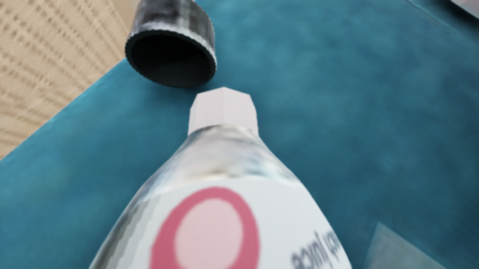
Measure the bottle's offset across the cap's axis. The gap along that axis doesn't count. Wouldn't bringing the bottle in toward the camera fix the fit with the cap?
Yes
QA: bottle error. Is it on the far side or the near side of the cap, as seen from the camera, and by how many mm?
Far side, 7.1 mm
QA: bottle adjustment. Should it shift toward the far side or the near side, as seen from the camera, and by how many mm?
Near side, 7.1 mm
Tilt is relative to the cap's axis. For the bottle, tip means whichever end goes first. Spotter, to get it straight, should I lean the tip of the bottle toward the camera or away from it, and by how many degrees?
Toward the camera, 9°
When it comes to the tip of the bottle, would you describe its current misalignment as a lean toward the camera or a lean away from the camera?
Away
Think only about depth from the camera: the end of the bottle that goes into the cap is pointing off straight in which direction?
Away from the camera
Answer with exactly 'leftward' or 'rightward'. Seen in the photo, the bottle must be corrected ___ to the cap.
leftward
